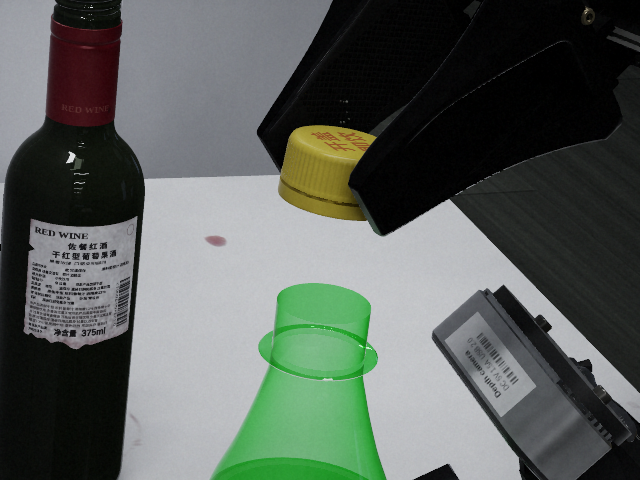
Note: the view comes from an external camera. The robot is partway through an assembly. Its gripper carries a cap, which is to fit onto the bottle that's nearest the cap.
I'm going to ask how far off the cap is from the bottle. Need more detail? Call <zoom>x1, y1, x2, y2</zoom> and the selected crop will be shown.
<zoom>190, 70, 480, 360</zoom>
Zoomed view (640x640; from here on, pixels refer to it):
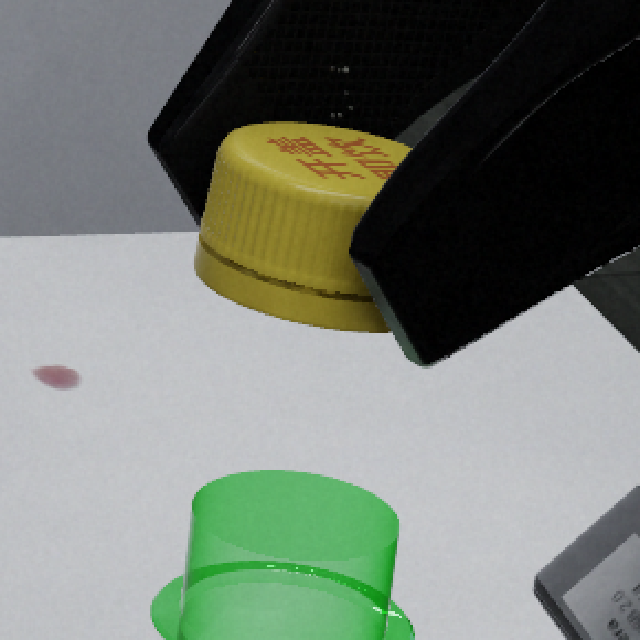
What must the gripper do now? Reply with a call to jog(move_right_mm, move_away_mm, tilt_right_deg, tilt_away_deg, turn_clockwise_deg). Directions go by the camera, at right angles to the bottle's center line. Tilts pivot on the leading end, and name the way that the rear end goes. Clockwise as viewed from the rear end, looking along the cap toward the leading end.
jog(0.7, -0.2, -4, -4, 0)
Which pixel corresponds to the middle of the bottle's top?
(296, 514)
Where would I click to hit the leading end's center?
(316, 288)
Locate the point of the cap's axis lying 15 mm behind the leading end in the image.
(340, 172)
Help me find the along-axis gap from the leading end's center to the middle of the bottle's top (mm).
30 mm
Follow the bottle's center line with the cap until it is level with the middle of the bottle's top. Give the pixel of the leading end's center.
(290, 513)
